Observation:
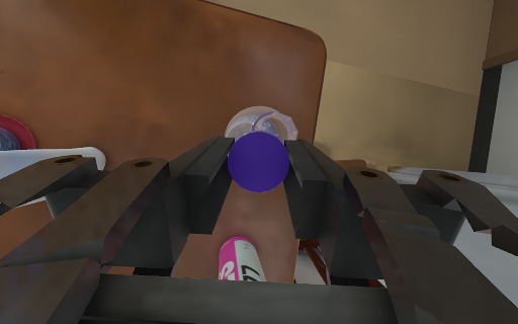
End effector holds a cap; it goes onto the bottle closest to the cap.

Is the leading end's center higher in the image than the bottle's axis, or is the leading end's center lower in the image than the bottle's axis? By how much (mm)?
15.8 mm lower
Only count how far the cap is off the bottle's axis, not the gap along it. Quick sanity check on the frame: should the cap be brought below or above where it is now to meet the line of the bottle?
Above
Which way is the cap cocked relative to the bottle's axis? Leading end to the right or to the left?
right
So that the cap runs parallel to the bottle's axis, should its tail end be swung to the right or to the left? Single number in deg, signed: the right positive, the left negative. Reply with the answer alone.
+12
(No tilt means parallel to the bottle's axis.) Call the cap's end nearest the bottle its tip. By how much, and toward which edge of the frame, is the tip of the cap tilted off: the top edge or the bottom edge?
8° toward the top edge
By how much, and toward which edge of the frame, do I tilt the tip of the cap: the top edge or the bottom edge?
8° toward the bottom edge
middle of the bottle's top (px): [277, 133]
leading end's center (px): [258, 159]
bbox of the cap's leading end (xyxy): [230, 130, 287, 187]
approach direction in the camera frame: [-0.19, -0.05, 0.98]
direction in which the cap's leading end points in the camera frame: [0.02, -0.18, 0.98]
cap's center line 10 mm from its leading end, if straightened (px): [262, 160]
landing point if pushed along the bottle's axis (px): [255, 158]
